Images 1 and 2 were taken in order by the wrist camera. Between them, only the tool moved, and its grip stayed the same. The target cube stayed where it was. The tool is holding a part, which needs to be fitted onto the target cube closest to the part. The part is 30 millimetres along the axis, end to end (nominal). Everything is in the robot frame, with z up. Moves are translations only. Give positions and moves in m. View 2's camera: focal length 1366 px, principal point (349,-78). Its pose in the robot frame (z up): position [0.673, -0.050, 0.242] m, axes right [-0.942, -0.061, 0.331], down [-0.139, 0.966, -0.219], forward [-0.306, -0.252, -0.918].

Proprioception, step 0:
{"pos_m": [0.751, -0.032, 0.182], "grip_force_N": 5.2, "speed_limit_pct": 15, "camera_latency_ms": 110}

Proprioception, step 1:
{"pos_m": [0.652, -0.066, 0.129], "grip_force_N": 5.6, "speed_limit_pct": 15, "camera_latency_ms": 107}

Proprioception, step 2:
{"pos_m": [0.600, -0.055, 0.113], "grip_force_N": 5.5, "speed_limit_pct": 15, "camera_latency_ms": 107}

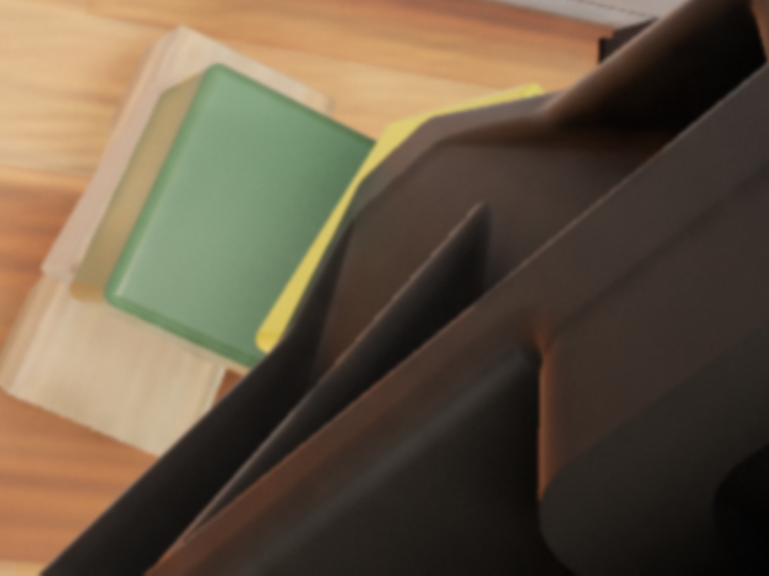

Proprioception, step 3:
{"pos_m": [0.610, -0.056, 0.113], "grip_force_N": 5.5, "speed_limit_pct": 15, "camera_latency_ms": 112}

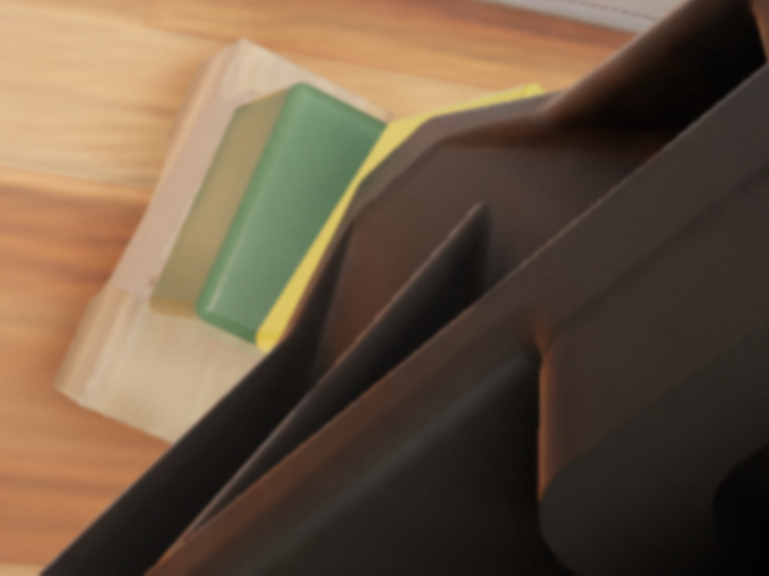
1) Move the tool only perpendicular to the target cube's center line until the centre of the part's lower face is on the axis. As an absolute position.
[0.614, -0.062, 0.113]
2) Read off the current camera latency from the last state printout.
112 ms
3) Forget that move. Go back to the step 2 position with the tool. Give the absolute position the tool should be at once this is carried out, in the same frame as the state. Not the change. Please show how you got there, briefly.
Now at [0.610, -0.056, 0.113]
Move by [-0.010, 0.001, 0.000]
x: 0.610 - 0.010 = 0.600
y: -0.056 + 0.001 = -0.055
z: 0.113 + 0.000 = 0.113
=> [0.600, -0.055, 0.113]
